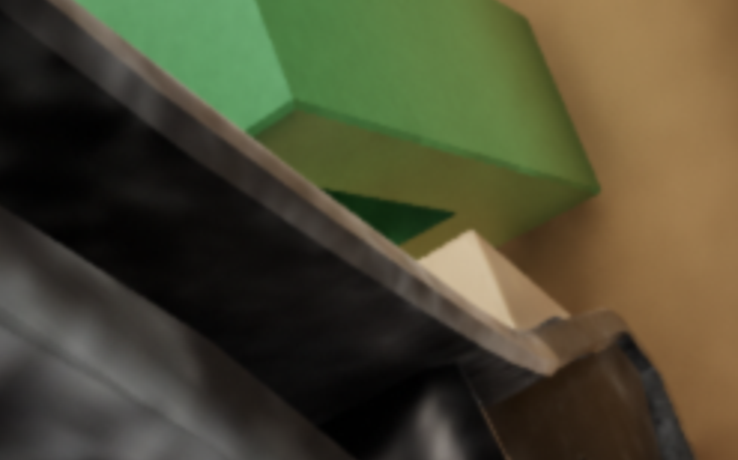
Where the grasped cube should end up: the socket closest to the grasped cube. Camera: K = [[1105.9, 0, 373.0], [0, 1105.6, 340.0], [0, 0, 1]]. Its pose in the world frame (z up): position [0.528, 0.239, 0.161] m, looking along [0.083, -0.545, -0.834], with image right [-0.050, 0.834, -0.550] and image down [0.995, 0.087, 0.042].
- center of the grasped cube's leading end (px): [421, 337]

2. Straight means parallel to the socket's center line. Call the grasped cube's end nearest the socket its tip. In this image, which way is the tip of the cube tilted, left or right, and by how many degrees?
Right, 2 degrees
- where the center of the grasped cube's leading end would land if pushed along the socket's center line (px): [375, 218]
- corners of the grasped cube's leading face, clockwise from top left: [248, 359], [471, 224], [576, 317], [383, 424]
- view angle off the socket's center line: 74 degrees
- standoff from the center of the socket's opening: 16 mm

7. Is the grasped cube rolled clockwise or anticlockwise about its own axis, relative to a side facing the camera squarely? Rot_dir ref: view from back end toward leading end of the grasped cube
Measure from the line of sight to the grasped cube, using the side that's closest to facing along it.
anticlockwise

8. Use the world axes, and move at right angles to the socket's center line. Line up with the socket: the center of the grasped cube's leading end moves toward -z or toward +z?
+z

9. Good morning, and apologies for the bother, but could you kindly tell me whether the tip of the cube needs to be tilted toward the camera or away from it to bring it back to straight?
Toward

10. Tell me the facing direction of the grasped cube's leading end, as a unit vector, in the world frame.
[-0.77, -0.57, -0.28]

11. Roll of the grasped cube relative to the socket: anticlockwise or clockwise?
clockwise

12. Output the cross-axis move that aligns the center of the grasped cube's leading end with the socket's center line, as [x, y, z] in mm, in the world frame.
[6.4, -11.9, 3.6]
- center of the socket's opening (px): [279, 265]
